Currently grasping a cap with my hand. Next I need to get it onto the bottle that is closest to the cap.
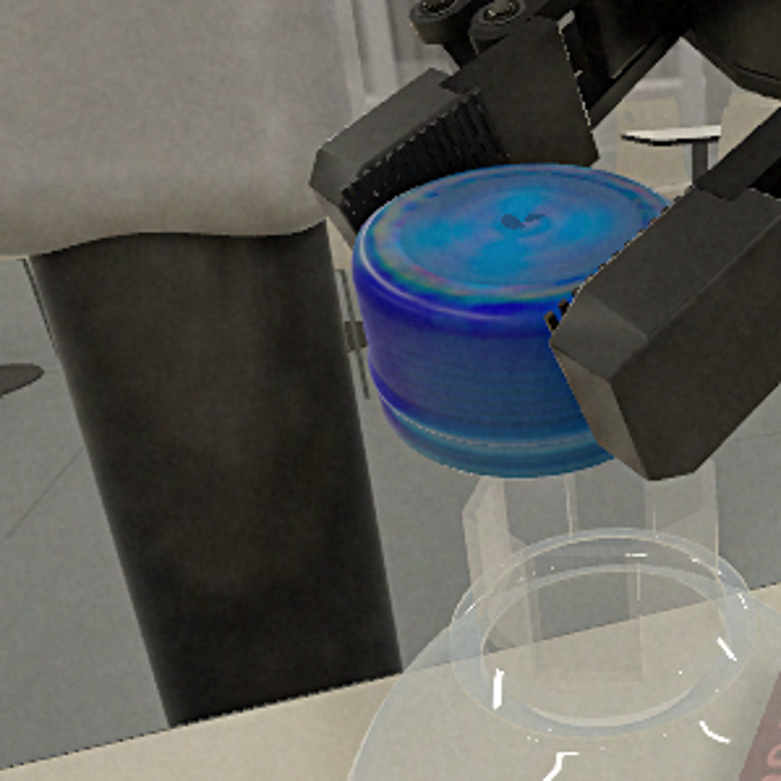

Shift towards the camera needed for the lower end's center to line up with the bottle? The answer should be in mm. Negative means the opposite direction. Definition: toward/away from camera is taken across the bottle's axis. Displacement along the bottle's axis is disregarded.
6.4
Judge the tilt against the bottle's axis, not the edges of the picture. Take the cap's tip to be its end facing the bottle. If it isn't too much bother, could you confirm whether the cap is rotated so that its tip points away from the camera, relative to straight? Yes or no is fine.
Yes
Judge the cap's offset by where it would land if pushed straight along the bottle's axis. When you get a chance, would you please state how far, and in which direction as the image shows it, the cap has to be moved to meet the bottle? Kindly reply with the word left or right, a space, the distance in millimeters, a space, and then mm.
right 4.8 mm
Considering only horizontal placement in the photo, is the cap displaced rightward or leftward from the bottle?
It's displaced leftward.
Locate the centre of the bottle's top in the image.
(594, 485)
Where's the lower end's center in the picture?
(537, 372)
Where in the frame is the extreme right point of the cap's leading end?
(686, 360)
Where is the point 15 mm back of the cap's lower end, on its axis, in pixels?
(524, 244)
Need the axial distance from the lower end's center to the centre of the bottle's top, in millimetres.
10.3 mm
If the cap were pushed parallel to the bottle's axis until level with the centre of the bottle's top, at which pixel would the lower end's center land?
(545, 461)
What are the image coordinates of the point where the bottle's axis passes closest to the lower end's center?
(587, 390)
